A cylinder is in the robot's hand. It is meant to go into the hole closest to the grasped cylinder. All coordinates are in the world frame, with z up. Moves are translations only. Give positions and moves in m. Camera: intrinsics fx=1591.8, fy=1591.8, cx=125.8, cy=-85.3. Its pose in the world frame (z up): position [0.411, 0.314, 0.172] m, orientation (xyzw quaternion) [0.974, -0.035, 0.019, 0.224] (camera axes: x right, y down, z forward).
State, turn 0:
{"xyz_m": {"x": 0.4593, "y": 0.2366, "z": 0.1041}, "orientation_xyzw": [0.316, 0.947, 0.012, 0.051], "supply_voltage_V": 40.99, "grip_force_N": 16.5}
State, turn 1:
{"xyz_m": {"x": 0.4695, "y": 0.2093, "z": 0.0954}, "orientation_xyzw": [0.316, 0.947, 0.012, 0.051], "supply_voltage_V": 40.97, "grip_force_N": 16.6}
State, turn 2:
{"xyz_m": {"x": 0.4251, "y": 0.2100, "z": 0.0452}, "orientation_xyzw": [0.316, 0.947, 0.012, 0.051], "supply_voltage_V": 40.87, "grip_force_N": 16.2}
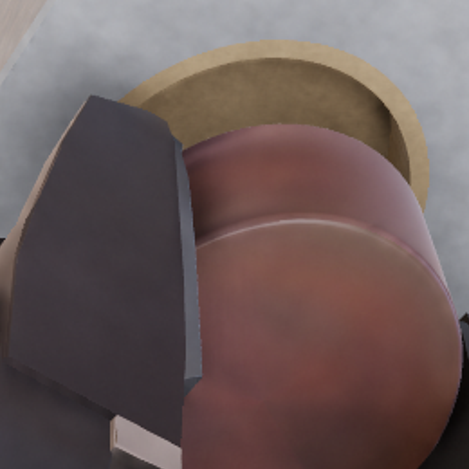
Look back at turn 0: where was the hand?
{"x": 0.4593, "y": 0.2366, "z": 0.1041}
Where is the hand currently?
{"x": 0.4251, "y": 0.2100, "z": 0.0452}
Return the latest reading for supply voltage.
40.87 V
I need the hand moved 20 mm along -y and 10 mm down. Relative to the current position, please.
{"x": 0.0000, "y": -0.0200, "z": -0.0100}
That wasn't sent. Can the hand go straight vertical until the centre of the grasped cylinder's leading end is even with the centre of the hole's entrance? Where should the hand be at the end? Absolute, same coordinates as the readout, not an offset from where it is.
{"x": 0.4251, "y": 0.2100, "z": 0.0336}
